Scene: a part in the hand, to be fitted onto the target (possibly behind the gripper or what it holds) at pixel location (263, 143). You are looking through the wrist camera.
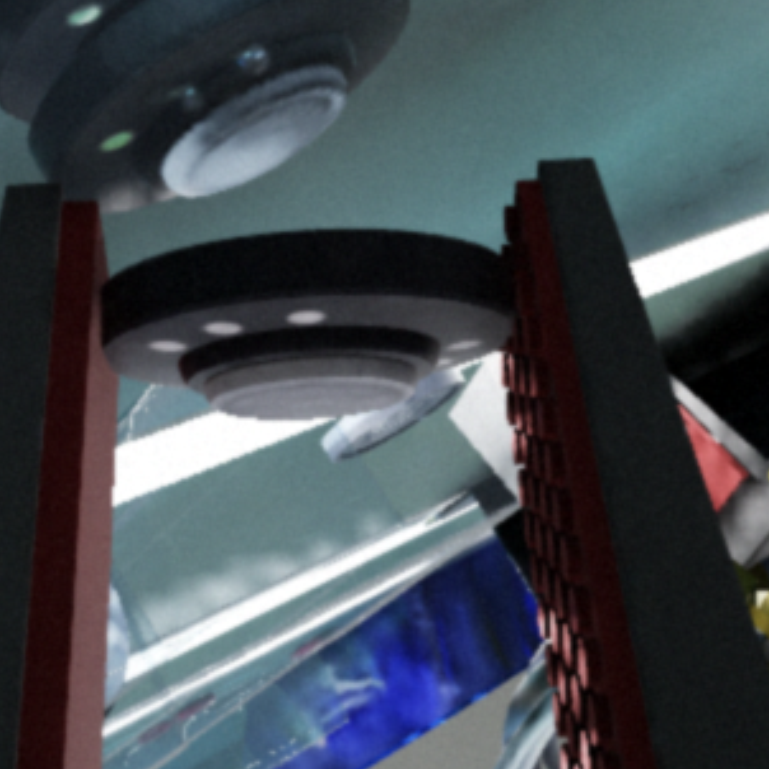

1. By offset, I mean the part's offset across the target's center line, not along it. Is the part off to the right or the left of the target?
It's off to the left.
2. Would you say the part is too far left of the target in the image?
Yes
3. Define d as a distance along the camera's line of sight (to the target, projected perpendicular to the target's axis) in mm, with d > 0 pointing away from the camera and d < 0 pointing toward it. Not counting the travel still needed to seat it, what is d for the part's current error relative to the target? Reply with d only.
4.1
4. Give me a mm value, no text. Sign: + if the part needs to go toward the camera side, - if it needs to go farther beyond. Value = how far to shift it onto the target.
4.1
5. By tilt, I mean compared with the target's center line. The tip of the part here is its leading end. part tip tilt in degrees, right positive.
26
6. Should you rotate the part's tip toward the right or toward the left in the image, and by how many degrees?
Toward the left, 26°
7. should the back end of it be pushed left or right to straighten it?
right
